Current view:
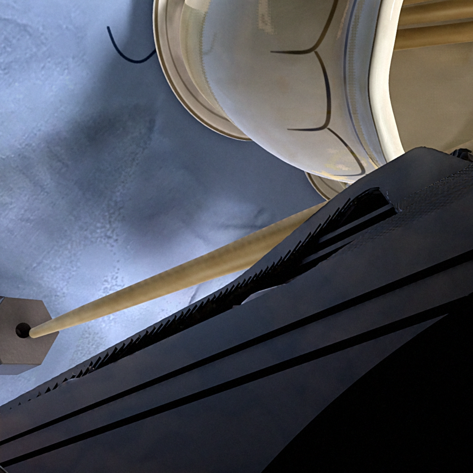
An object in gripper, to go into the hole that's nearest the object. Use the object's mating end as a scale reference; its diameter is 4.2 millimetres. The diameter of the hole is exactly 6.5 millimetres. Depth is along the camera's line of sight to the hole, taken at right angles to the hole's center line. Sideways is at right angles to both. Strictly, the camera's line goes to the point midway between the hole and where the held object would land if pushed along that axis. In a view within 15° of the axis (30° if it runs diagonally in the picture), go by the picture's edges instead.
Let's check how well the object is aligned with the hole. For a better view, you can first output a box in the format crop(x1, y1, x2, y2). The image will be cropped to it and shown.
crop(0, 280, 100, 380)
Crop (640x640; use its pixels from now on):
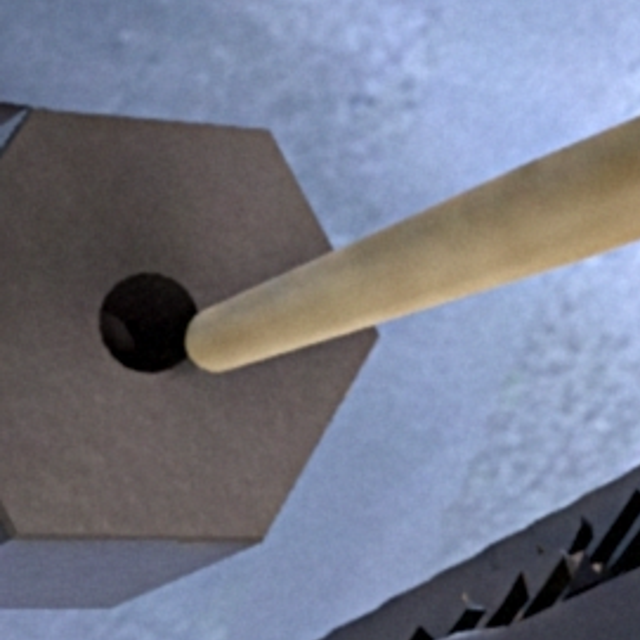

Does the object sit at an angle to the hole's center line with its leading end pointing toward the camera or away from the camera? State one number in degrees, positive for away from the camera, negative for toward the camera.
4.8

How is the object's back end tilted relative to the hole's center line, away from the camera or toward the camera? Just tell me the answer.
Toward

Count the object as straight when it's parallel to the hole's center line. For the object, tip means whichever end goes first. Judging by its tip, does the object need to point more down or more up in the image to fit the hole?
down

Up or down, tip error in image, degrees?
Up 2.8°

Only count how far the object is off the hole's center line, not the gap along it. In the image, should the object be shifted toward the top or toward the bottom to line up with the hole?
Toward the top

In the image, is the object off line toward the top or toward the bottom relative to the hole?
Toward the bottom
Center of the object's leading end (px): [208, 342]
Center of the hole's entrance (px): [149, 322]
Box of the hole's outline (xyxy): [98, 272, 199, 373]
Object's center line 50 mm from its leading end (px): [553, 211]
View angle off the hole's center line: 25.0°
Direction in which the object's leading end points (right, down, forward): [-0.63, 0.26, 0.73]
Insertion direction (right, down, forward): [-0.65, 0.34, 0.68]
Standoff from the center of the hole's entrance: 5.6 mm
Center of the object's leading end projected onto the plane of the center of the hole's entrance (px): [173, 362]
